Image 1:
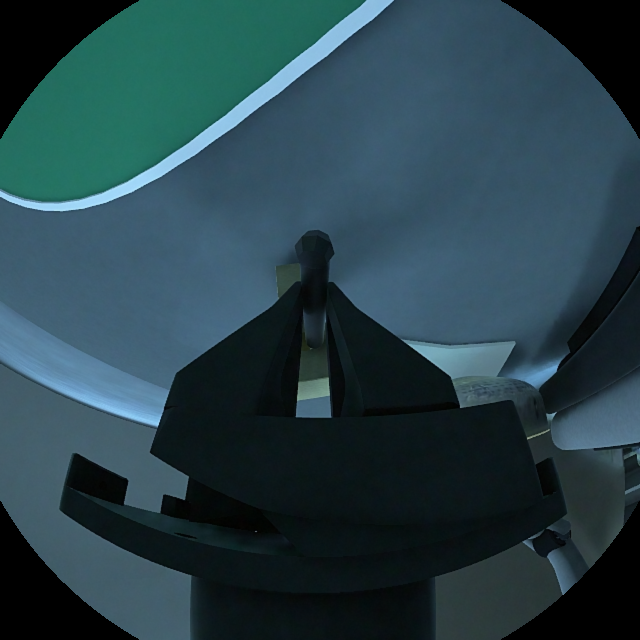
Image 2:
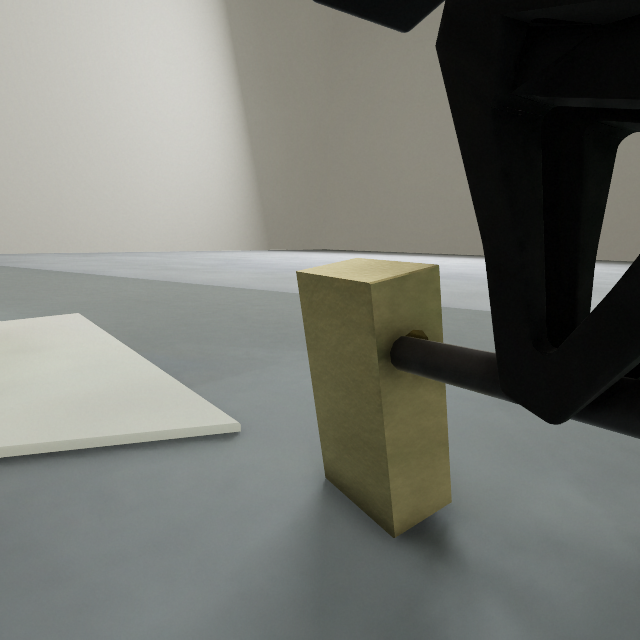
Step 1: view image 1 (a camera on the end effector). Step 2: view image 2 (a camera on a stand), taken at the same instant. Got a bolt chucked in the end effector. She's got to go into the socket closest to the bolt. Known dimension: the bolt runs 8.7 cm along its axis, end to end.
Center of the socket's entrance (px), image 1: (304,341)
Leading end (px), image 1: (314,340)
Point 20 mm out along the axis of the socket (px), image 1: (303,325)
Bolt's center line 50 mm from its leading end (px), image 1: (314,296)
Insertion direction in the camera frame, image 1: [-0.03, 0.52, 0.86]
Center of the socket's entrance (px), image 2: (414,348)
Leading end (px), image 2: (403,353)
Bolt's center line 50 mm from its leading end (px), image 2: (560,389)
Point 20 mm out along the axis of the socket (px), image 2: (463,364)
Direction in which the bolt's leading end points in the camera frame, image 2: [-0.53, -0.10, 0.84]
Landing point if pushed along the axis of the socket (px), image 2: (400,351)
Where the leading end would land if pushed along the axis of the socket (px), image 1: (314,341)

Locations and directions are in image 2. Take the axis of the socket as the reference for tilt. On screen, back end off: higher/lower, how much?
Higher, 4°

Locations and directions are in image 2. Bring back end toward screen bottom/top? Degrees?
Toward screen bottom, 4°

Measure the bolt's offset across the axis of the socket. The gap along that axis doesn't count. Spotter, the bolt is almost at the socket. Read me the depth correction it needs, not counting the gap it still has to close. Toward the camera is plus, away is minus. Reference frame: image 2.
-5.6 mm

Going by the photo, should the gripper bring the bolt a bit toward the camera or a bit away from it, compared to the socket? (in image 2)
A bit away from the camera, 5.6 mm.

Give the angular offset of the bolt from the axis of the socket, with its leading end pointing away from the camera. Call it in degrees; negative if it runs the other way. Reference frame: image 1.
4

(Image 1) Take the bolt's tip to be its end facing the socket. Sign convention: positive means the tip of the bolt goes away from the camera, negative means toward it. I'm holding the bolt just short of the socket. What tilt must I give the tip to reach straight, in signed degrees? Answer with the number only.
-4
